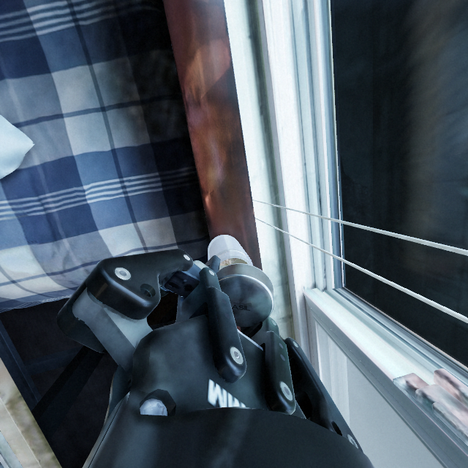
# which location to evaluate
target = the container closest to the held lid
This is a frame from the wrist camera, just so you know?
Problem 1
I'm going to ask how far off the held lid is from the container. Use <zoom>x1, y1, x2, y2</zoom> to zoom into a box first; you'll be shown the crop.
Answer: <zoom>170, 220, 290, 340</zoom>
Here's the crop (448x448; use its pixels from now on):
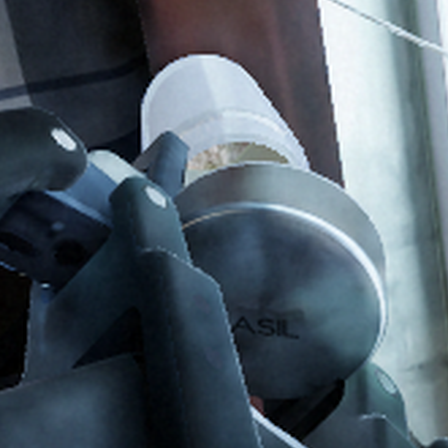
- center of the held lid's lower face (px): (268, 258)
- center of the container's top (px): (236, 211)
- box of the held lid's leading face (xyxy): [157, 160, 385, 345]
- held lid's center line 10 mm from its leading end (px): (262, 296)
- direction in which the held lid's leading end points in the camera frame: [0.14, -0.41, 0.90]
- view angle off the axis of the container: 25 deg
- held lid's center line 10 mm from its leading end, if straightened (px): (278, 285)
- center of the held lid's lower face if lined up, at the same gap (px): (258, 278)
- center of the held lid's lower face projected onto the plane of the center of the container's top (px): (244, 194)

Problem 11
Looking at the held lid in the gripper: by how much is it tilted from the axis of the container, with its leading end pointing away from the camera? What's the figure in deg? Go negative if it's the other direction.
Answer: -8

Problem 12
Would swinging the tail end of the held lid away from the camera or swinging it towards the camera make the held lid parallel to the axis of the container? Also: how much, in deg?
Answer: towards, 8 deg

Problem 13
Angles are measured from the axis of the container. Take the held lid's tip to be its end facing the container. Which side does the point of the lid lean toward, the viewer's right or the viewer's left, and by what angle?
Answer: The viewer's right, 19°

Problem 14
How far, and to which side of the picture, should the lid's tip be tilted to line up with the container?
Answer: 19° to the left

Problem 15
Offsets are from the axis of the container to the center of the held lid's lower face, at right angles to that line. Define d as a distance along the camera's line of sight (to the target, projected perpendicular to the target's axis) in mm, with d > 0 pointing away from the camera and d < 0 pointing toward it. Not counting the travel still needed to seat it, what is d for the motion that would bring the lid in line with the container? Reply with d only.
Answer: 3.2
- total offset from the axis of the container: 4.4 mm
